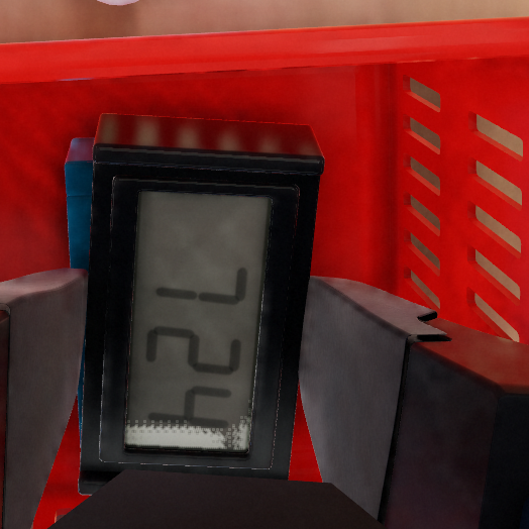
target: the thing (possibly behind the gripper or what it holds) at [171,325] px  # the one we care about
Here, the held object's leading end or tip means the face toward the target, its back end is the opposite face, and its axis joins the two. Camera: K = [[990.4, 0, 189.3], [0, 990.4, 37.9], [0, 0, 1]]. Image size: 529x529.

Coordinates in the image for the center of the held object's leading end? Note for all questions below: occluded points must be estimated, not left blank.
(193, 286)
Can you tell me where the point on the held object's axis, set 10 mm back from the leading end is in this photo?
(195, 318)
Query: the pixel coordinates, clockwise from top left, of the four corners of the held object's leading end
(99, 111), (312, 123), (279, 445), (85, 435)
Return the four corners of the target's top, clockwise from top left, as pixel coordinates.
(62, 161), (268, 154), (273, 477), (80, 486)
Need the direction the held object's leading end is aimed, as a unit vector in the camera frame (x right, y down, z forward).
[-0.02, -0.25, 0.97]
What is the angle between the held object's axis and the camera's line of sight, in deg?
29°
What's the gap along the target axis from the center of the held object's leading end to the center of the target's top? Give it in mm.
3 mm
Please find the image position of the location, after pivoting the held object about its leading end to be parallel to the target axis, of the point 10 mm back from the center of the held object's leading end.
(196, 314)
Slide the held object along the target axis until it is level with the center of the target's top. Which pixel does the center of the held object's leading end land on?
(193, 277)
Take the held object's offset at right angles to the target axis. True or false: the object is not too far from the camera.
True
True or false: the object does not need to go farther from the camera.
False
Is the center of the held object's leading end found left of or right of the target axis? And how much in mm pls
Right, 4 mm
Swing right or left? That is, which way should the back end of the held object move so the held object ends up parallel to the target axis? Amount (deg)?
Right, 1°
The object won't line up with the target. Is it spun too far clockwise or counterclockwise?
It's spun 5° too far clockwise.
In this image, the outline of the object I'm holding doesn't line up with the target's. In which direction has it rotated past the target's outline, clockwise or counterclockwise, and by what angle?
Clockwise, 5°.
